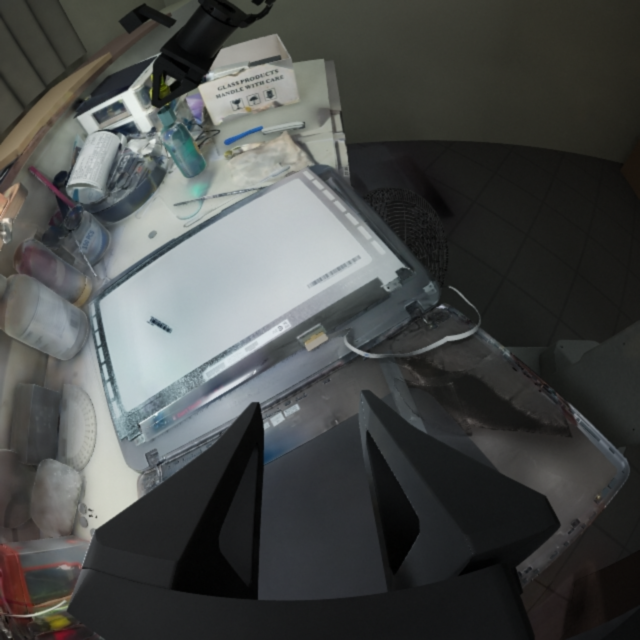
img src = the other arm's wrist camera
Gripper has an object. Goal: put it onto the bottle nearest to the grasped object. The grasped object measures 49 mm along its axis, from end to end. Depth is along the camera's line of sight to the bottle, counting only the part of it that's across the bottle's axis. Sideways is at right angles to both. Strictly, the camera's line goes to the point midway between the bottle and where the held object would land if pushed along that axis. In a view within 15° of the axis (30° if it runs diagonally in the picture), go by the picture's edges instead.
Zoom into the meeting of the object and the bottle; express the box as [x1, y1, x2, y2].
[110, 50, 210, 150]
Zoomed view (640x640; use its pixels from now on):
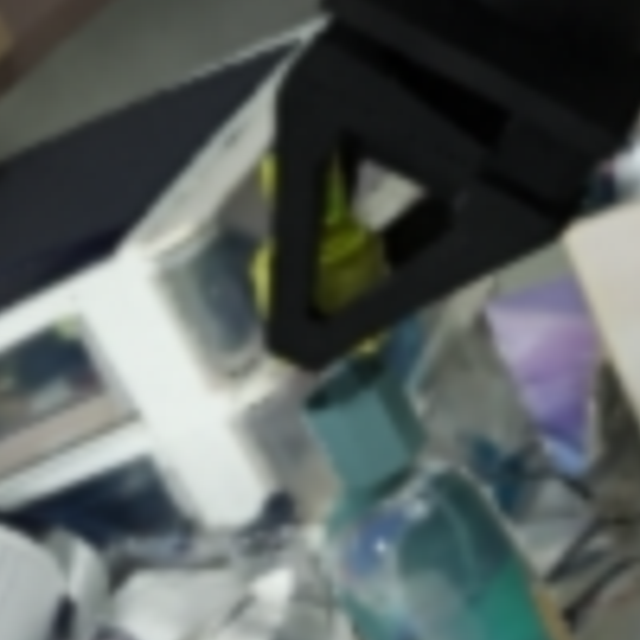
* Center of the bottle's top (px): (344,385)
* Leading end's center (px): (333,338)
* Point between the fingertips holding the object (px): (306,325)
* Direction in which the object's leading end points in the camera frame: [-0.14, 0.38, 0.91]
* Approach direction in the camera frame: [0.12, 0.38, 0.92]
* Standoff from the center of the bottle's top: 10 mm
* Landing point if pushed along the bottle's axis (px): (351,373)
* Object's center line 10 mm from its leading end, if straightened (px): (316,304)
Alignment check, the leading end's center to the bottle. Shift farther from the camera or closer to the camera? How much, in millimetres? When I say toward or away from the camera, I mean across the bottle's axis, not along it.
Can't tell exactly from this view: probably between 11 mm closer and 8 mm farther. I'd look again from closer, or from another side.
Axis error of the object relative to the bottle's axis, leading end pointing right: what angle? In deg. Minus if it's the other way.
-13
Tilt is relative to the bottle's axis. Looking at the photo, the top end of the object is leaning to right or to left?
right
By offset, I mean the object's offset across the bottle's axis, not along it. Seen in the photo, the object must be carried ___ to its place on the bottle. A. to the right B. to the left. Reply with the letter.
B
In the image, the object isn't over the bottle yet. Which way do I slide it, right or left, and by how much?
Left, 3 mm
